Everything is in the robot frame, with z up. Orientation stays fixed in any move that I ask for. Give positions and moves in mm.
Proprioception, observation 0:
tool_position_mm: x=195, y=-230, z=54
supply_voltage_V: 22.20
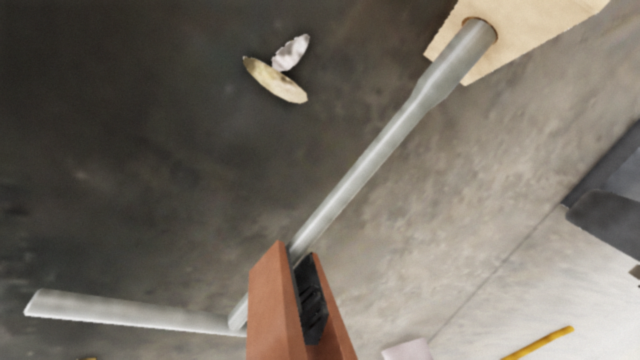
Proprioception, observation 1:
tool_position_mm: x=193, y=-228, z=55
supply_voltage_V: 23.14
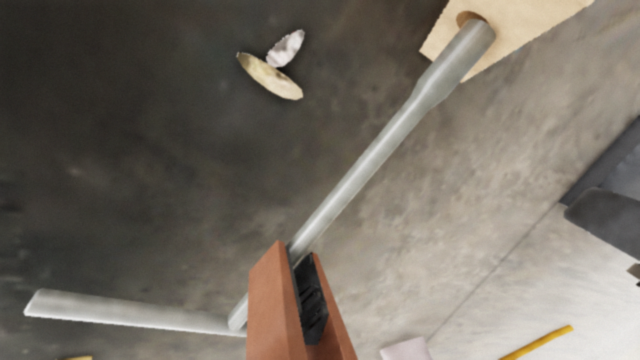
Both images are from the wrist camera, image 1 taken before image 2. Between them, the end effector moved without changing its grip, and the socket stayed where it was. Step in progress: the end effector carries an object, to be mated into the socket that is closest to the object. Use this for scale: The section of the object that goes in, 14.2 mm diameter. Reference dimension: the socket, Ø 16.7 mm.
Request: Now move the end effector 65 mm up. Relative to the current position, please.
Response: x=0, y=0, z=65
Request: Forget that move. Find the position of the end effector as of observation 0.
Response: x=195, y=-230, z=54
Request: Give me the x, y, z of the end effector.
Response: x=193, y=-228, z=55
